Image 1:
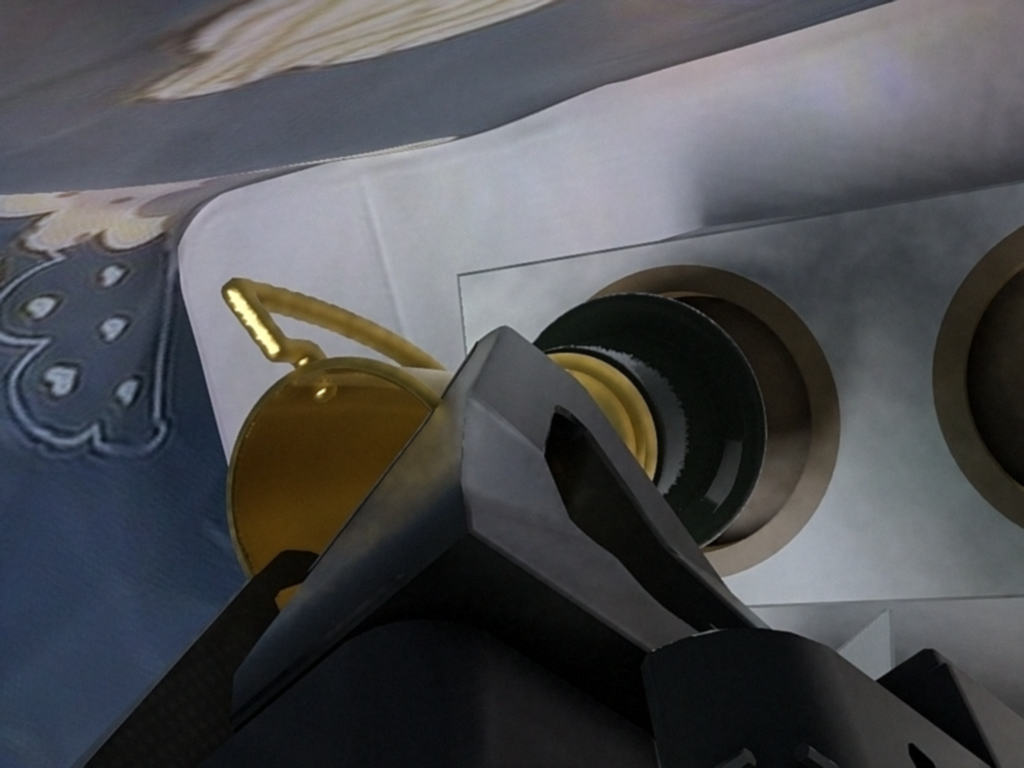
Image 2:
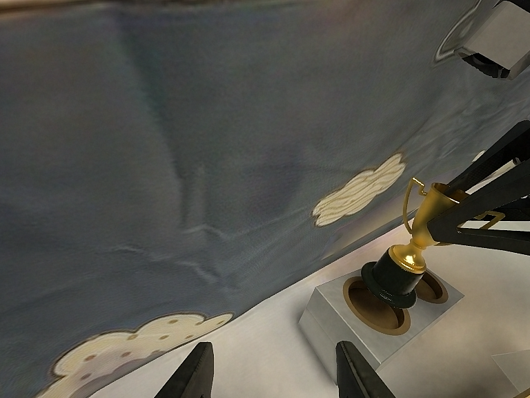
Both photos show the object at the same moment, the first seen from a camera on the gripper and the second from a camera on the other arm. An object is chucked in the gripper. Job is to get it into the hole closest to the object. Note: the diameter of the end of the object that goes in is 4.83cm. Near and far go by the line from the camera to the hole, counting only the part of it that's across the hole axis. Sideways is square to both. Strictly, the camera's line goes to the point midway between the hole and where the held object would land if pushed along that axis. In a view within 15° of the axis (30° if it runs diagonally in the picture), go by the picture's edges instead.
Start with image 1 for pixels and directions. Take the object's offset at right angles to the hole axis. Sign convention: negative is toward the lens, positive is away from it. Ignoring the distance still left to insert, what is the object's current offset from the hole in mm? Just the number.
1.3
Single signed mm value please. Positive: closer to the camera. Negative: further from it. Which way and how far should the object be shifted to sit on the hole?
1.3
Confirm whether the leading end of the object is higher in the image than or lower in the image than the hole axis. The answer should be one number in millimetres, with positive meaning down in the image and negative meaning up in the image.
+0.1
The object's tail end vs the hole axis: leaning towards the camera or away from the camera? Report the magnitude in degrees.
1° away
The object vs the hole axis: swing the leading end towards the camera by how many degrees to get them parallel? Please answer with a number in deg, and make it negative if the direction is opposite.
-1
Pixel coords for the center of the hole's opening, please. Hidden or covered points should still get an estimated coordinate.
(677, 423)
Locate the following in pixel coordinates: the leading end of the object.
(631, 428)
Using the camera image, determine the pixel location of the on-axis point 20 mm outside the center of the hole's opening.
(648, 426)
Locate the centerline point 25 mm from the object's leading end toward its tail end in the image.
(582, 442)
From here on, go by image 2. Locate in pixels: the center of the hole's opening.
(375, 302)
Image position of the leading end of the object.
(387, 283)
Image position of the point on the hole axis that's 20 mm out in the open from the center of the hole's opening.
(385, 288)
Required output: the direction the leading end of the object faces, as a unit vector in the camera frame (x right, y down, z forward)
[-0.22, 0.82, 0.52]
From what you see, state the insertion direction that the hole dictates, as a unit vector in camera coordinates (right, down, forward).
[-0.21, 0.85, 0.48]
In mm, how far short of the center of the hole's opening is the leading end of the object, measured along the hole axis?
26.5 mm
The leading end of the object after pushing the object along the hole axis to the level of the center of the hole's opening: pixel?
(374, 302)
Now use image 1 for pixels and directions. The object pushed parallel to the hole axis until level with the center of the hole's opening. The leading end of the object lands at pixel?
(671, 424)
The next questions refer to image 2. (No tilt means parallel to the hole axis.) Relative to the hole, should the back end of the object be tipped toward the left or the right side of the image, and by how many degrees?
Toward the left side, 3 degrees
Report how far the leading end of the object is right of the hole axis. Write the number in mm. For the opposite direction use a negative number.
-0.2
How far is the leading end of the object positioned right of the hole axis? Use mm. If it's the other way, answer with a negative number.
-0.2
